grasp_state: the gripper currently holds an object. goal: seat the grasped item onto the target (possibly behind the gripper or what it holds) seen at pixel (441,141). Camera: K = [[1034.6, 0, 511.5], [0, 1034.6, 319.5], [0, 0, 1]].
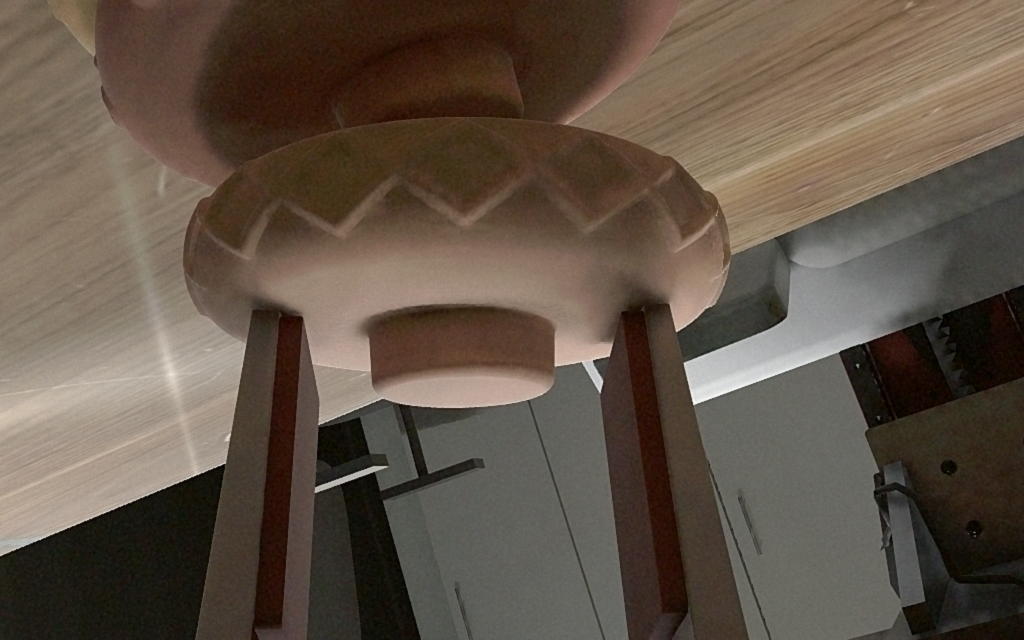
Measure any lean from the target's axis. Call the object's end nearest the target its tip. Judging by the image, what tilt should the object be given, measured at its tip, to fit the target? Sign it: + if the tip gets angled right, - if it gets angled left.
-15°

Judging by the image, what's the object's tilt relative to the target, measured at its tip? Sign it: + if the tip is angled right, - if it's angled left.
15°

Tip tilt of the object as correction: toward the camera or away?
As correction, the tip should be tilted 2° toward the camera.

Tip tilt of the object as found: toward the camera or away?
As found, the tip is tilted 2° away from the camera.

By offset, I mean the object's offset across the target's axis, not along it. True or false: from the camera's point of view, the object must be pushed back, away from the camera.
False

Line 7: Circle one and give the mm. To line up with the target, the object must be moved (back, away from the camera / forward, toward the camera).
Forward, toward the camera, 6.9 mm
